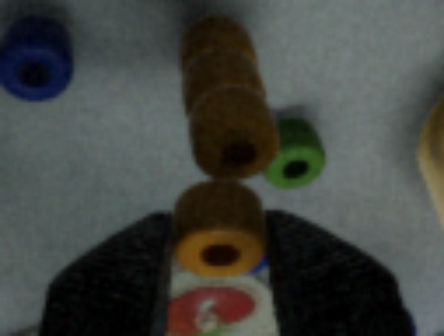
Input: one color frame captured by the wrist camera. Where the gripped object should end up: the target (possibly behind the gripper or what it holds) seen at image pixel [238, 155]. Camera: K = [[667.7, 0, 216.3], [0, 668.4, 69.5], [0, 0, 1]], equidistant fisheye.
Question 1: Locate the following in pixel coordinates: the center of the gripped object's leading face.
[218, 204]
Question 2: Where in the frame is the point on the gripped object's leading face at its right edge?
[261, 199]
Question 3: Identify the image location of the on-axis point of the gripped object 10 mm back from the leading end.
[219, 230]
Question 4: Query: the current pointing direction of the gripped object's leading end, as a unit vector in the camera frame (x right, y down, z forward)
[-0.03, -0.63, 0.77]
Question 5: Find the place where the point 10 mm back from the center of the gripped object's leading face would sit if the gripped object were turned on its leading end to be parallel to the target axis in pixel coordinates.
[223, 230]
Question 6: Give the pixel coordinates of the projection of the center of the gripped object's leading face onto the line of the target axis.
[244, 183]
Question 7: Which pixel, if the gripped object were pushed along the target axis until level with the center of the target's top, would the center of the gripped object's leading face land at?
[212, 177]
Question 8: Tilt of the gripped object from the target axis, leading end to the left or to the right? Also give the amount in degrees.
7 degrees right
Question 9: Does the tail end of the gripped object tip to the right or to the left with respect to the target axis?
left
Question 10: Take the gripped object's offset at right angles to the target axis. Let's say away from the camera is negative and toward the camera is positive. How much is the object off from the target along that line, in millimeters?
-8 mm
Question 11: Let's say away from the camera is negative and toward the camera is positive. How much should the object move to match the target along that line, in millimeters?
+8 mm
